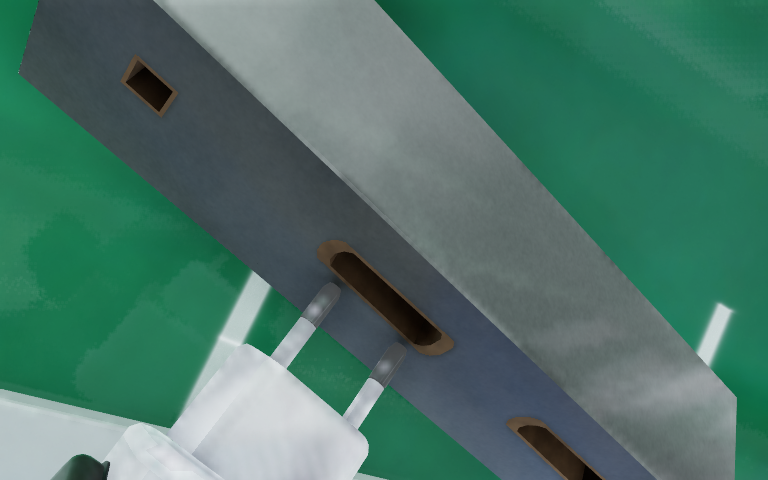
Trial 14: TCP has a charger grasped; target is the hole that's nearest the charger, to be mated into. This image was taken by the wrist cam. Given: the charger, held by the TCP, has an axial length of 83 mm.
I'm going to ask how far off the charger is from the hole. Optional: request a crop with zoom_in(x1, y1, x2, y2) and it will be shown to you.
zoom_in(170, 130, 520, 480)
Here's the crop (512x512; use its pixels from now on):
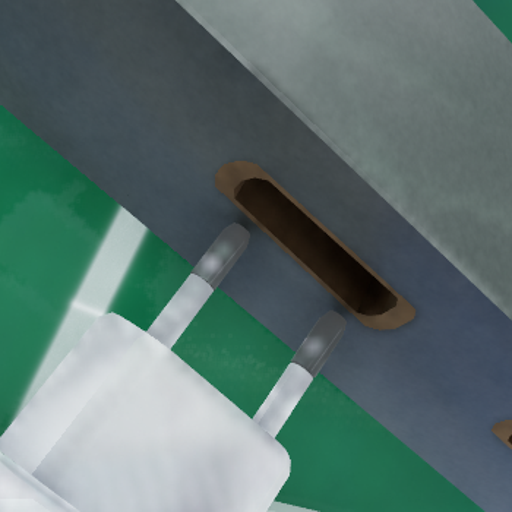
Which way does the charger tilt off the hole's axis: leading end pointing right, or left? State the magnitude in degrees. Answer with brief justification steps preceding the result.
Leading end at (292, 271)
30 mm back along its center line: (152, 467)
If it were straight, that would be at (184, 475)
The difference has a component of 32.9 px left
At about 8.6 px/mm, that's 32.9 / 8.6 = 3.8 mm
Its rear end leans asin(3.8 / 30) = 7° that way, so its leading end points right
So: 7° right
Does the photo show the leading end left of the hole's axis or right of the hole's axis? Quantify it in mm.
1.5 mm left
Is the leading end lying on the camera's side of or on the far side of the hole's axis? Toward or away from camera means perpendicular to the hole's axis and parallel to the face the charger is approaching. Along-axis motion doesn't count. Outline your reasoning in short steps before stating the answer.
Leading end at (292, 271), hole at (317, 249)
Gap along the axis ≈ 0.6 mm
Pushed straight in, it lands at (294, 268)
Its miss has a component of 27.2 px away from the camera
Scale that way ≈ 4.07 px/mm
Offset = 27.2 / 4.07 = 6.7 mm
So: Far side
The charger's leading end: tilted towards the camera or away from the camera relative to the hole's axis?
Towards
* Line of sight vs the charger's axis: 73°
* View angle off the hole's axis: 57°
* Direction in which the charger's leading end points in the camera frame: [0.55, -0.73, 0.40]
